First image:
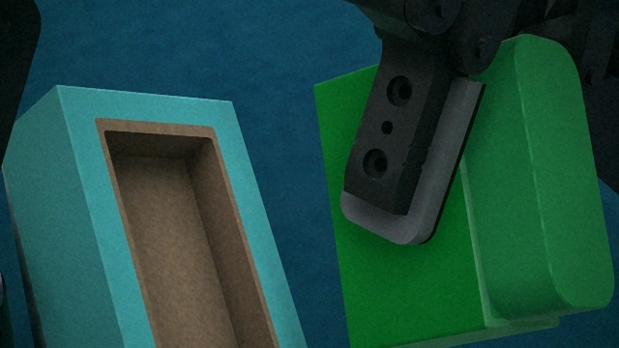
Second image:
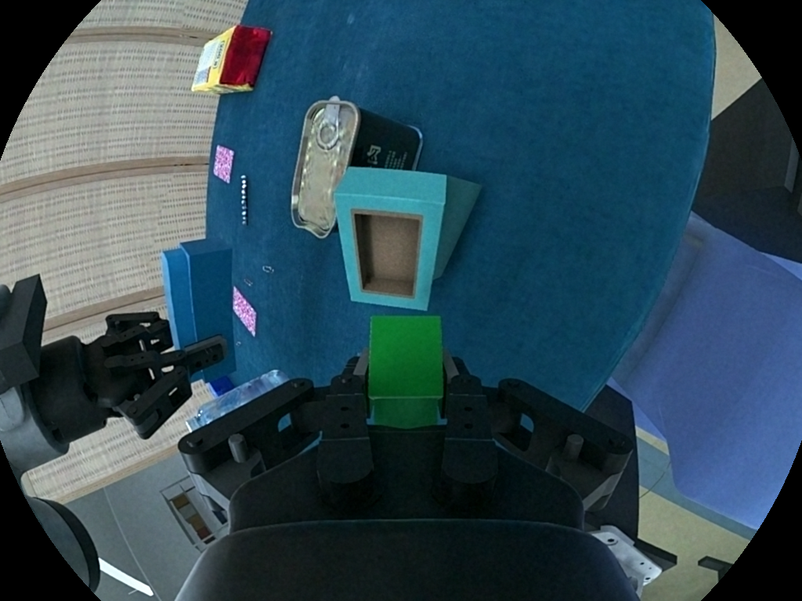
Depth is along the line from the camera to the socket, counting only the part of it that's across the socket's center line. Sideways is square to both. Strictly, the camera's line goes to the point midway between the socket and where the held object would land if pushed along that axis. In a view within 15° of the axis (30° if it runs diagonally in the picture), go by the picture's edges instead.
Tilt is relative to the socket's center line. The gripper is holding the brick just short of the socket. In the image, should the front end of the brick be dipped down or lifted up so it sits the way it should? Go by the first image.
down
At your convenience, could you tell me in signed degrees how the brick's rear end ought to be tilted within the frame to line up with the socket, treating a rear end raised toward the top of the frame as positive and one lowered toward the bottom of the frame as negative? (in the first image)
+15°
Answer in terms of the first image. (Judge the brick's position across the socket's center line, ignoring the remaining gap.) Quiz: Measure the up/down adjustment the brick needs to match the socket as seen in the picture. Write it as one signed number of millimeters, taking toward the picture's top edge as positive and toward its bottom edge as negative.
+17.3 mm
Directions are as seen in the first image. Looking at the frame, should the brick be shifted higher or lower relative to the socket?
Higher
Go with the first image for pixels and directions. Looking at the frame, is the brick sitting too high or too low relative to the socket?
Too low
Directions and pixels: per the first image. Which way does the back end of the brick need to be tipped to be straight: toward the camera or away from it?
The back end needs to be tipped toward the camera.
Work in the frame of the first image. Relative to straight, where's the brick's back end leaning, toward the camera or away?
It's leaning away from the camera.
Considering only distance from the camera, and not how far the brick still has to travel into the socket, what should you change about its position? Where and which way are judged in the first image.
Move it closer to the camera
